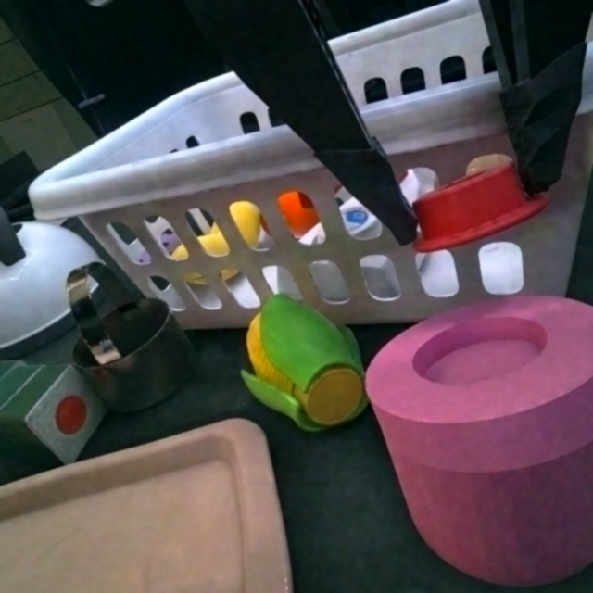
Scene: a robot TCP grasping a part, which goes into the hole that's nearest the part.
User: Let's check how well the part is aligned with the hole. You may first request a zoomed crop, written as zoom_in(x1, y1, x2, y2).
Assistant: zoom_in(223, 80, 593, 450)
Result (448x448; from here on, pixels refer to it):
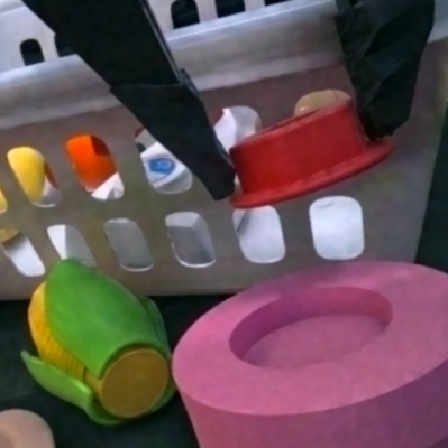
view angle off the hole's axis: 63°
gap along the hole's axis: 30.5 mm
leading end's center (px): x=308, y=178
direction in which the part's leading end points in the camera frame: [0.39, 0.91, 0.16]

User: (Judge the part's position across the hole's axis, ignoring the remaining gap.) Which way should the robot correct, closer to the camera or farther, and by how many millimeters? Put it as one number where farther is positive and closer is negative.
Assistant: -6.0 mm

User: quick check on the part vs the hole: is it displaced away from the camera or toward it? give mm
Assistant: away from the camera, 6.0 mm

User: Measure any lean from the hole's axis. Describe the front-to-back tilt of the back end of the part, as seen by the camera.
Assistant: Leaning away from the camera

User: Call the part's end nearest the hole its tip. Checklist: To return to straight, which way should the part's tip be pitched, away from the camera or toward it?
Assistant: The tip should be pitched 4° away from the camera.
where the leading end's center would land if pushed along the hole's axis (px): x=346, y=301

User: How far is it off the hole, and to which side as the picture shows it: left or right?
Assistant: 9.5 mm to the right
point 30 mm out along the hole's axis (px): x=265, y=202
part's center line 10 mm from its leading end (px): x=292, y=135
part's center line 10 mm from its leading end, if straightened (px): x=294, y=135
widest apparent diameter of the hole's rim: 167 px
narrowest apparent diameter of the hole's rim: 73 px
